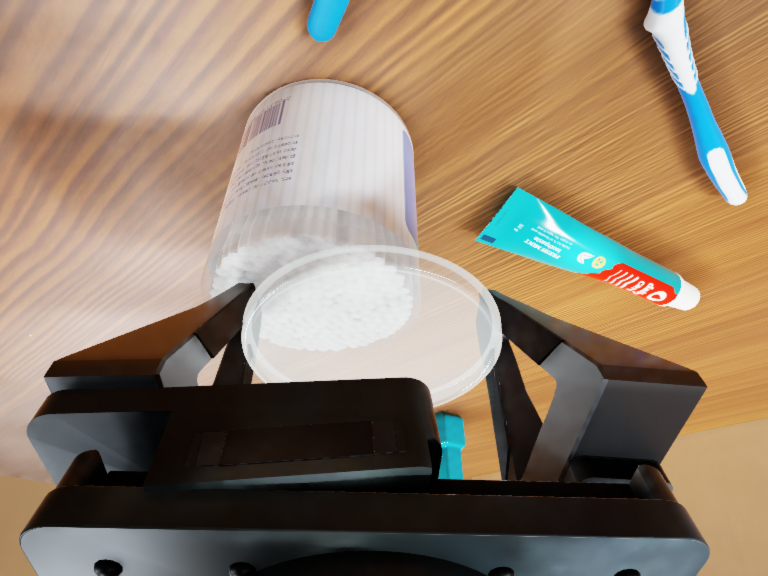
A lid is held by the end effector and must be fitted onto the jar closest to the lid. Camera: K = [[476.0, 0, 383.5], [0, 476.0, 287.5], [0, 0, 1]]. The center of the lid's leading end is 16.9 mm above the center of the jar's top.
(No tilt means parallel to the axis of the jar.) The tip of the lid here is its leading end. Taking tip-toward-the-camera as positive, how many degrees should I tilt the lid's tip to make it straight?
7 degrees
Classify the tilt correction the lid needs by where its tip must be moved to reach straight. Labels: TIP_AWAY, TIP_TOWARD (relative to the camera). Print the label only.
TIP_TOWARD
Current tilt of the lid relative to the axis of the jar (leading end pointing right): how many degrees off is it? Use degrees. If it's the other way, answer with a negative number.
0
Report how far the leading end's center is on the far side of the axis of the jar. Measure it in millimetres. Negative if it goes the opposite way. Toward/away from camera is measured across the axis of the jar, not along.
-8
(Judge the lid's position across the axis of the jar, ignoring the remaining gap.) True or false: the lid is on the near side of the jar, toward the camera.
True
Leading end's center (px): (372, 338)
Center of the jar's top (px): (313, 304)
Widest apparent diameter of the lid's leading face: 257 px
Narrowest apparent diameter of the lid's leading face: 157 px
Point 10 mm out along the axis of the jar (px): (310, 329)
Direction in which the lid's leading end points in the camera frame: [-0.01, -0.73, 0.68]
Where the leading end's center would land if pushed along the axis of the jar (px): (373, 295)
